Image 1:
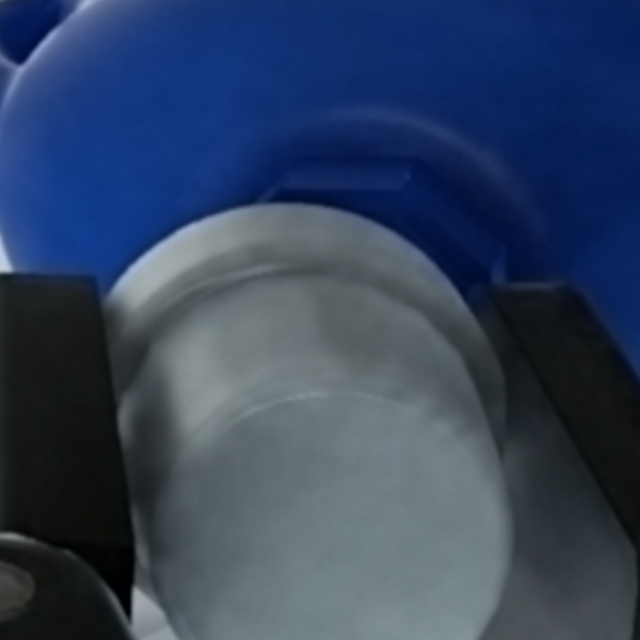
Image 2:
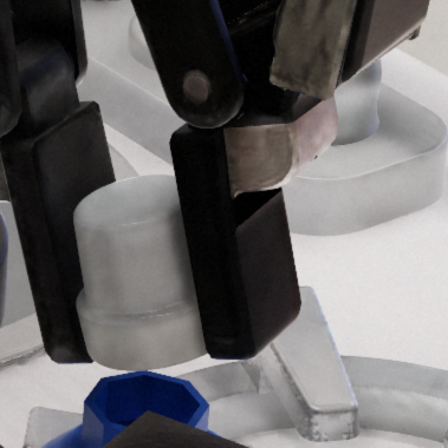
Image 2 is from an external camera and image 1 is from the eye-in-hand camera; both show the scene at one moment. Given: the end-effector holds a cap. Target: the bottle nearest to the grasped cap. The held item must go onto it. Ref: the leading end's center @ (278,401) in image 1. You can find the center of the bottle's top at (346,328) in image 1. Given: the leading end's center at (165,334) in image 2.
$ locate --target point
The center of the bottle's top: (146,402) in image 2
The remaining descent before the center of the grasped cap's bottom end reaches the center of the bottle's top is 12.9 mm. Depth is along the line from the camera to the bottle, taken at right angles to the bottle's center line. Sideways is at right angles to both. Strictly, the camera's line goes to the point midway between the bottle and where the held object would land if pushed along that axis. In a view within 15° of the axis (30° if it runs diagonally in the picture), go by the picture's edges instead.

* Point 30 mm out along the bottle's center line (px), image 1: (264,500)
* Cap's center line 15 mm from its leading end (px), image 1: (309,490)
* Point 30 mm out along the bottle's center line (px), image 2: (157,237)
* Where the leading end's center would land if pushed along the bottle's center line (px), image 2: (160,404)
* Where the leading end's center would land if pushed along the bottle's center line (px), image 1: (312,334)
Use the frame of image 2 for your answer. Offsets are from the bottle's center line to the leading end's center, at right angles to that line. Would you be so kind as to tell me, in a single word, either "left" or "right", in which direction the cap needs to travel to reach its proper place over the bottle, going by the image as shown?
left
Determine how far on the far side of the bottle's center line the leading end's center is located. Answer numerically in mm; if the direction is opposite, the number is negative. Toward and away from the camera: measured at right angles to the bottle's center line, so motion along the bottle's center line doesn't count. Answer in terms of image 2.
-0.2
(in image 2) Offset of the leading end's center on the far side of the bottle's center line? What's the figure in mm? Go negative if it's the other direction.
-0.2
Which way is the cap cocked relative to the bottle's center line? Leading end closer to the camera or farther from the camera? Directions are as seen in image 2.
Closer
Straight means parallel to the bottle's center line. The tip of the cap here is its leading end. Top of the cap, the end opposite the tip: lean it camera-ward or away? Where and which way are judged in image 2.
Camera-ward
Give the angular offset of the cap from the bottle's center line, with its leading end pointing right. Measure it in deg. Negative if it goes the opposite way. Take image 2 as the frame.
15
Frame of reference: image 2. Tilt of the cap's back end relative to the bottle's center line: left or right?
Left
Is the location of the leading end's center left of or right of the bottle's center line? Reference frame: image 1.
Left
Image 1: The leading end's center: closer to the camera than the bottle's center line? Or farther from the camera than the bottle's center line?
Farther
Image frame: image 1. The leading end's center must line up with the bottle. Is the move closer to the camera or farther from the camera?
Closer
